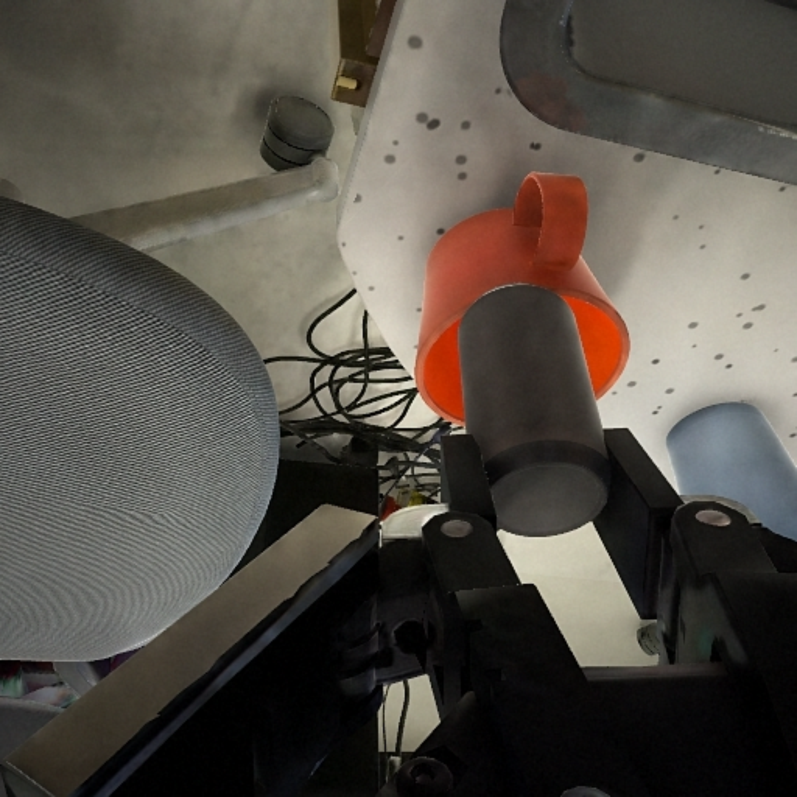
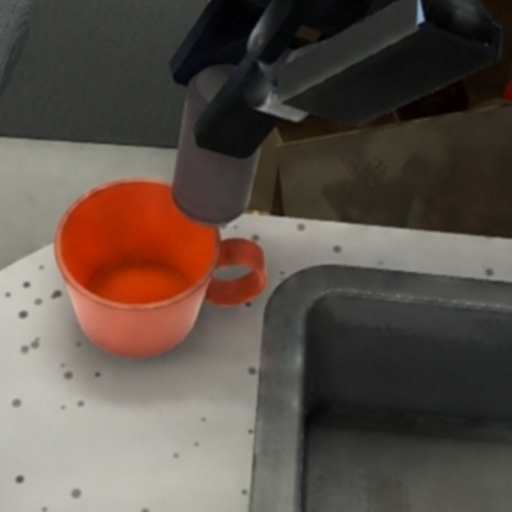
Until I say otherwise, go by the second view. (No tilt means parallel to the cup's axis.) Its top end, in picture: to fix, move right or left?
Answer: left
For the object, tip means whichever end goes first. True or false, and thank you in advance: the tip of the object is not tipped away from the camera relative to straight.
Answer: True
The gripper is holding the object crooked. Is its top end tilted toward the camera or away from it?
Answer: away
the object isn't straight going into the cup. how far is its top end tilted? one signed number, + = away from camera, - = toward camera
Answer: +5°
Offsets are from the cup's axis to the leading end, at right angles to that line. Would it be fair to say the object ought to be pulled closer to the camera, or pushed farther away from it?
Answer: pulled
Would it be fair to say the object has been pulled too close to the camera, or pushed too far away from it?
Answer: pushed
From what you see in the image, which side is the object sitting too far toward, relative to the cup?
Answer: The right
